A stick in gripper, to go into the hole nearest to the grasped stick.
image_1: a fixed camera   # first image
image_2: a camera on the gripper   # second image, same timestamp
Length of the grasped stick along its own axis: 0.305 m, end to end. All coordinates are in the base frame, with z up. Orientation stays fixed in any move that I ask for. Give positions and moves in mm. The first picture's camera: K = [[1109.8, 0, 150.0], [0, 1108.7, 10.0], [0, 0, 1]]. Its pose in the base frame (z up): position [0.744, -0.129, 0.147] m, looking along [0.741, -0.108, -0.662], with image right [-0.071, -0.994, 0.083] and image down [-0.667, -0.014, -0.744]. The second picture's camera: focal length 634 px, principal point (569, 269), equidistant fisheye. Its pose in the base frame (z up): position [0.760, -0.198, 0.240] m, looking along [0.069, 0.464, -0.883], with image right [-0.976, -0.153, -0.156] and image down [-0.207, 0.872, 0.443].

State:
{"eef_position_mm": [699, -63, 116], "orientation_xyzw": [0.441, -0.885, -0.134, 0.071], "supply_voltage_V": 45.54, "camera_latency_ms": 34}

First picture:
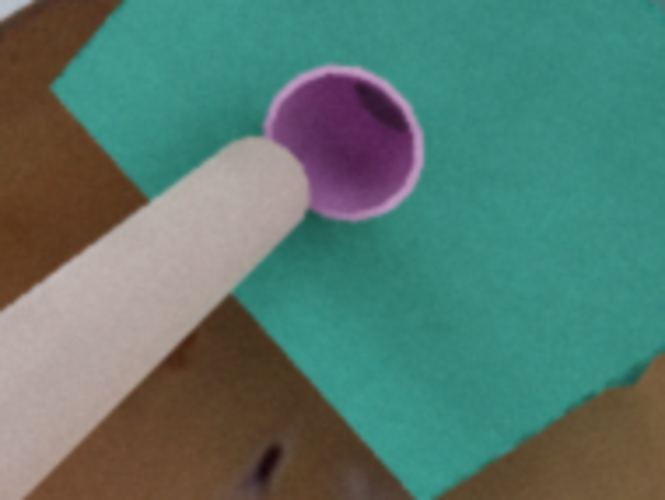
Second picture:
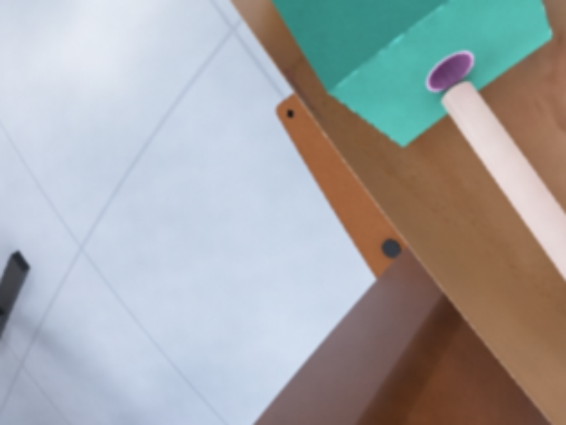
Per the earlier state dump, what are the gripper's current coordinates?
[699, -63, 116]
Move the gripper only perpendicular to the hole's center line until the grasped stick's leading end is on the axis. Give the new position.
[698, -69, 123]
